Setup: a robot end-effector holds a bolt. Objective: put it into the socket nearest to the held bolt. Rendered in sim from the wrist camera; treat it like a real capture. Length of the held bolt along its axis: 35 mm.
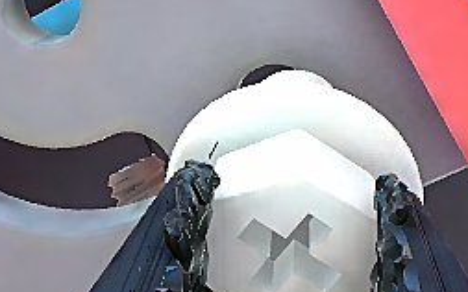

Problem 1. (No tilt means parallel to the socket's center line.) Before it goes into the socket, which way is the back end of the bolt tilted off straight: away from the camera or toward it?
The back end is tilted 11° away from the camera.
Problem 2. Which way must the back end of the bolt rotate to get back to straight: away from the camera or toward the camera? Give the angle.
Toward the camera, 11°
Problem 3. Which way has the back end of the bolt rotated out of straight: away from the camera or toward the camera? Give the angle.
Away from the camera, 11°
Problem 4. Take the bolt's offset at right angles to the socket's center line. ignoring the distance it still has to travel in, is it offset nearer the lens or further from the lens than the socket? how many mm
nearer the lens, 3.6 mm
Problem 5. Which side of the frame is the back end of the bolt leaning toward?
Right
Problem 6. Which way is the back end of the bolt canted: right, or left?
It's canted right.
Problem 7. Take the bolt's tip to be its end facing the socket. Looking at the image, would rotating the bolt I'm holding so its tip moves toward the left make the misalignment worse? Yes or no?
Yes
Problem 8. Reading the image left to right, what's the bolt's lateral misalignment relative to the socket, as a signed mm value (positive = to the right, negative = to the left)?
+3.1 mm
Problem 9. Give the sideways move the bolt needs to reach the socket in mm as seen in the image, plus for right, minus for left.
-3.1 mm
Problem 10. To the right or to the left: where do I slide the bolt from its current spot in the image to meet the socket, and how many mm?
To the left, 3.1 mm
